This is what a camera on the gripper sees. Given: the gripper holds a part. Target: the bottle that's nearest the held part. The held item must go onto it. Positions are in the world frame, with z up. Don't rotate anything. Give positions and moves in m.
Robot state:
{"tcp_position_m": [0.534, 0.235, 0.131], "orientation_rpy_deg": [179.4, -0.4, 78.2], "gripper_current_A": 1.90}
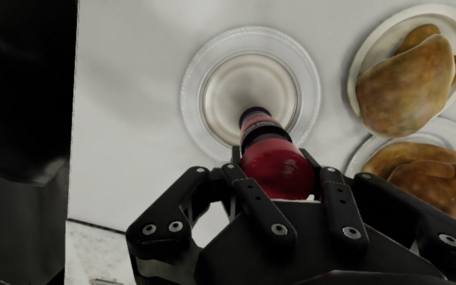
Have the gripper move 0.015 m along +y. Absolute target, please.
[0.534, 0.250, 0.131]

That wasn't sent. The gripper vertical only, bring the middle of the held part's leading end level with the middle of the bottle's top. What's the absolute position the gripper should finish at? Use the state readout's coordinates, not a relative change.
[0.534, 0.235, 0.101]
